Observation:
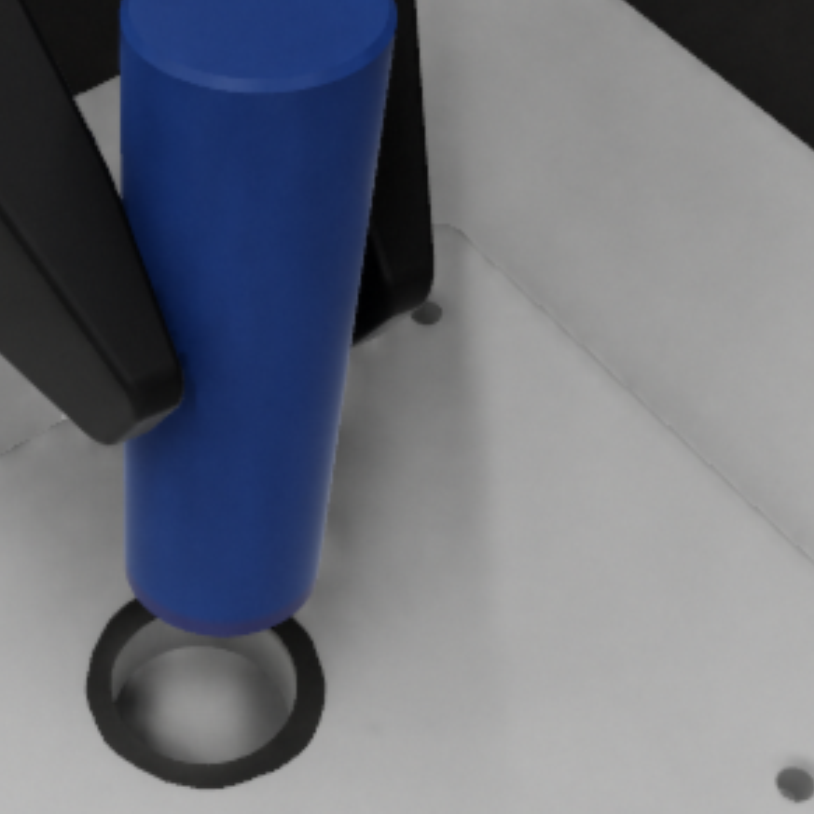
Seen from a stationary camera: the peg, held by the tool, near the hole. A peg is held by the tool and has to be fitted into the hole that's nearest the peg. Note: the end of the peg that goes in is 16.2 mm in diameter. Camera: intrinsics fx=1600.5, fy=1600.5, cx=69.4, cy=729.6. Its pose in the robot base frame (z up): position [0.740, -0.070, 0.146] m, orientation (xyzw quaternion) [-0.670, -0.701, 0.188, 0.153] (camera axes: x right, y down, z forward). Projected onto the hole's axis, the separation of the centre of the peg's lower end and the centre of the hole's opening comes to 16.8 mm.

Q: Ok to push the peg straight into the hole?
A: Not yet. Swing the peg's top 7° nearer to the camera, pivoting on its bottom. Move the peg 0.7 mm to the left and 1.7 mm nearer to the camera. Then push it straight in.
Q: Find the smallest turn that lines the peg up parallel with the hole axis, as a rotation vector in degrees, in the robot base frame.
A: [0, 7, 0]
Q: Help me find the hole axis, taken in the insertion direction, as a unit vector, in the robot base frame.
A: [0.00, 0.00, -1.00]
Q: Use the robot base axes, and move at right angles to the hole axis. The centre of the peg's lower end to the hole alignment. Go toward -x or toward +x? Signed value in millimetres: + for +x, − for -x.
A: 1.6
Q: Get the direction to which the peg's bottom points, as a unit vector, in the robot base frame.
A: [0.13, 0.00, -0.99]
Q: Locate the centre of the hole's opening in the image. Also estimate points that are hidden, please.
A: (203, 681)
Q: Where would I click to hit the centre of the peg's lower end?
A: (221, 564)
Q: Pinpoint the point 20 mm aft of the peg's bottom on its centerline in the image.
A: (233, 384)
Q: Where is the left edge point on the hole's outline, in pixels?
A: (110, 674)
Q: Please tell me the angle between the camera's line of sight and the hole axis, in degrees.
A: 30
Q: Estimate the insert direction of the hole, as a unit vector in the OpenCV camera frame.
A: [0.04, 0.47, 0.88]
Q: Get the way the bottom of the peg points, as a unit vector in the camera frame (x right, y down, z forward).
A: [0.03, 0.58, 0.82]
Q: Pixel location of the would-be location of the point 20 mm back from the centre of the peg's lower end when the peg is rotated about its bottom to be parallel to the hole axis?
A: (233, 410)
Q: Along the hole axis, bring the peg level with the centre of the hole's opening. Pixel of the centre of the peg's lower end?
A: (212, 666)
